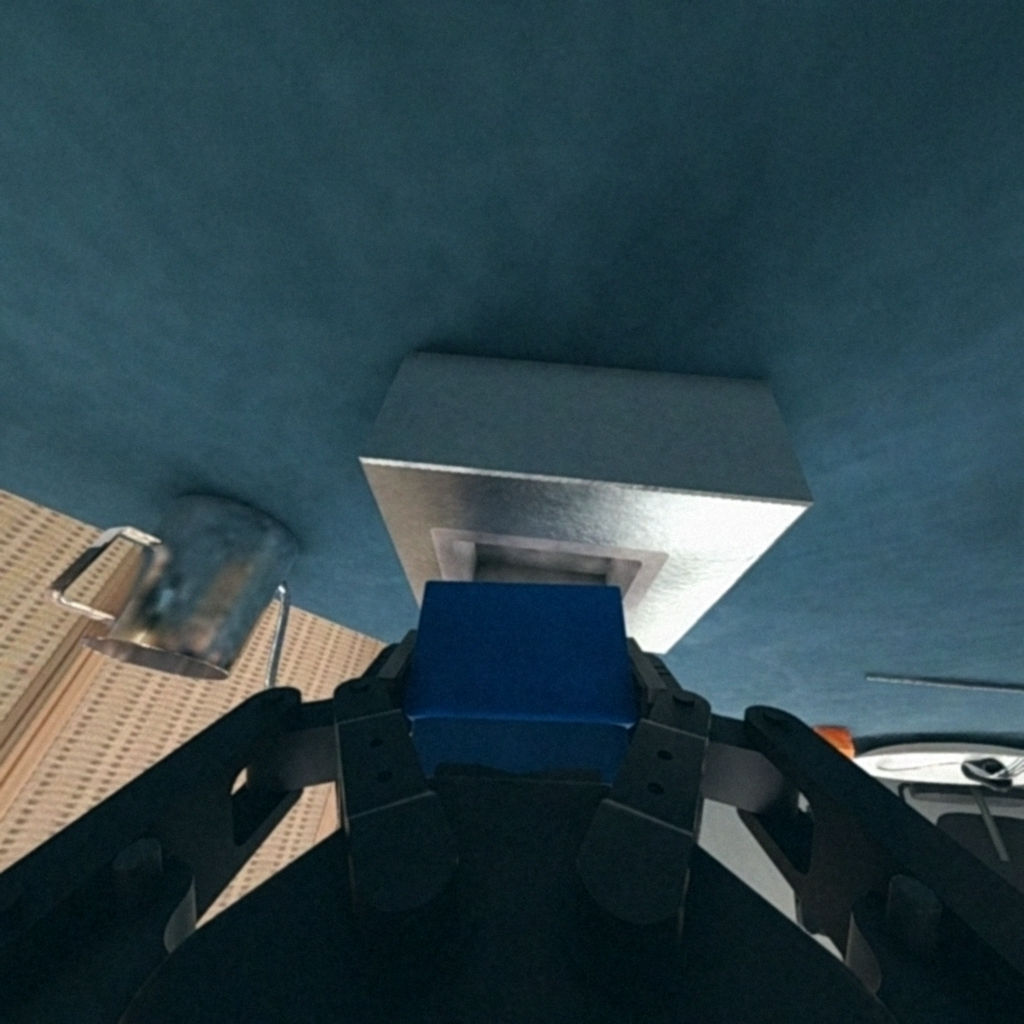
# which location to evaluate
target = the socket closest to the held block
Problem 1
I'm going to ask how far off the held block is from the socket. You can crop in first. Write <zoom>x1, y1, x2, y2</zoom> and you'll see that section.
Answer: <zoom>380, 470, 740, 830</zoom>
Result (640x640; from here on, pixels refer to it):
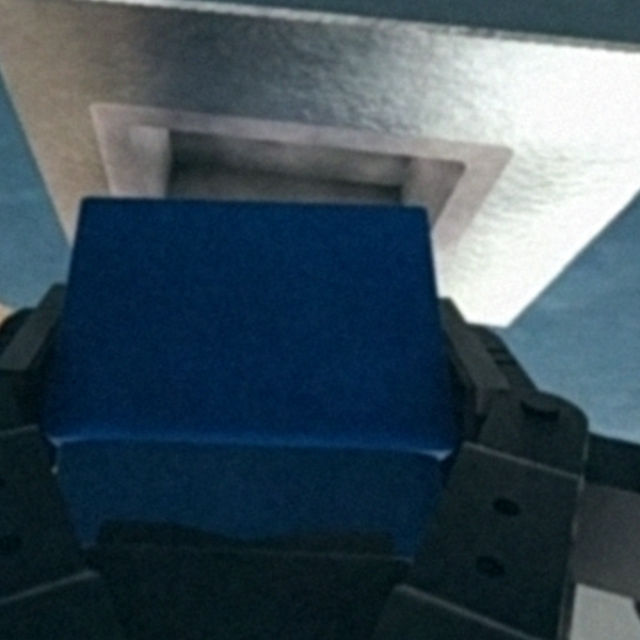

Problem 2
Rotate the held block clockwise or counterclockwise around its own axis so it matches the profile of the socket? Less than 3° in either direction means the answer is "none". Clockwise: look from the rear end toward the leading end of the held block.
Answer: none

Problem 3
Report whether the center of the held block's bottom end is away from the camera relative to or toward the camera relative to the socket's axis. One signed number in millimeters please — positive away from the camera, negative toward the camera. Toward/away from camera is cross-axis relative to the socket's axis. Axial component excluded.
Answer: +1.0

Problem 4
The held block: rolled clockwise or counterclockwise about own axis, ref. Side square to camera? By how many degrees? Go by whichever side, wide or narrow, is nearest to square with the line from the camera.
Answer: 0°

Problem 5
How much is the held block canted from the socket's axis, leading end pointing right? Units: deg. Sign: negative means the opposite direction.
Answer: -5

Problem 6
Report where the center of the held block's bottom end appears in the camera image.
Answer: (250, 266)

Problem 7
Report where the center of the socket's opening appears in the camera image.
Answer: (284, 217)

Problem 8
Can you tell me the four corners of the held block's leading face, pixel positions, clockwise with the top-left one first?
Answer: (78, 195), (429, 205), (376, 317), (122, 309)

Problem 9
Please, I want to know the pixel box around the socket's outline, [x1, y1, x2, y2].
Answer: [127, 124, 469, 286]

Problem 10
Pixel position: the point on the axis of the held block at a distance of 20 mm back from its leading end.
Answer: (248, 363)

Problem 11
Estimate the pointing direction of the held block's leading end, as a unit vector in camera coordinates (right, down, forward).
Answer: [0.03, -0.81, 0.58]

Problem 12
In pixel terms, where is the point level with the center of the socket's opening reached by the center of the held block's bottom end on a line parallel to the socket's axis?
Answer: (256, 216)
